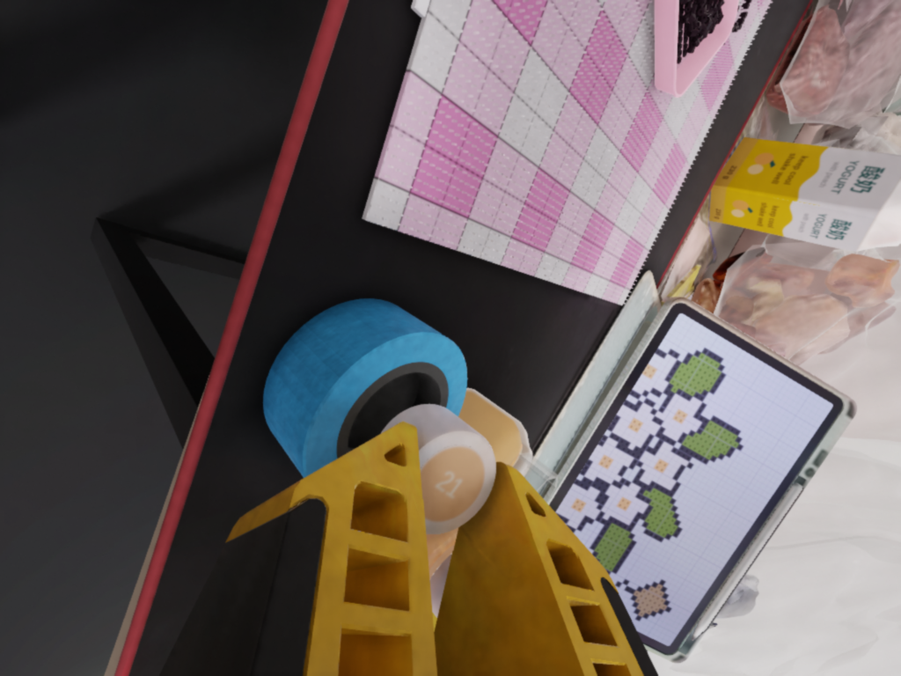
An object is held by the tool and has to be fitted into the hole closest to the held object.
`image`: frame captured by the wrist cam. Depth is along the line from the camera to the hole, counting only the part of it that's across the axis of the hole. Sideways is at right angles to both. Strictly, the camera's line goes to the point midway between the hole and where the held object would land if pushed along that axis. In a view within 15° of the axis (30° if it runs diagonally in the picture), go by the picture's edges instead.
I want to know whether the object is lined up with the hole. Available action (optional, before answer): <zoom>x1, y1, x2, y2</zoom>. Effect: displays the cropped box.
<zoom>290, 340, 520, 570</zoom>
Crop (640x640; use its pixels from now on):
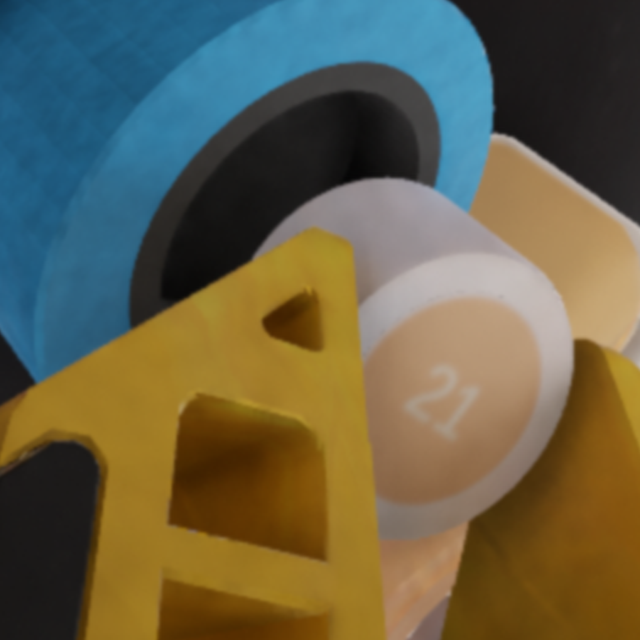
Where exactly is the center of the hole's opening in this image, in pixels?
(300, 228)
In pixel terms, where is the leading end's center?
(361, 306)
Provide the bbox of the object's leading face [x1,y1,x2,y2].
[229, 176, 480, 432]
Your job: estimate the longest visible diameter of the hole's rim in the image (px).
322 px
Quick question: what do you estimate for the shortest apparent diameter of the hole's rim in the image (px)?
187 px
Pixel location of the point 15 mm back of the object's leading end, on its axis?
(427, 379)
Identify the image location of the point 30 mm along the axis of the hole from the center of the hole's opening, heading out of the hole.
(494, 408)
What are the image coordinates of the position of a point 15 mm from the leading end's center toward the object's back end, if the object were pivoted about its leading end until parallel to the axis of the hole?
(459, 400)
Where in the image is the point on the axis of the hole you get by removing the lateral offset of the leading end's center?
(362, 285)
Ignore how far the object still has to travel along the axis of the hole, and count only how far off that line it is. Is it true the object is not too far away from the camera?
No
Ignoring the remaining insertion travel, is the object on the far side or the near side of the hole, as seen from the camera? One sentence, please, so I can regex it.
It is on the far side.
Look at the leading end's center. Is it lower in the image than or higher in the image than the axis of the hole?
lower
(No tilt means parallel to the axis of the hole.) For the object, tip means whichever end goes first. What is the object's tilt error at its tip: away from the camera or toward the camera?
The tip is off by 22° away from the camera.
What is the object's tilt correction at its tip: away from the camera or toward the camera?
The tip needs 22° toward the camera.
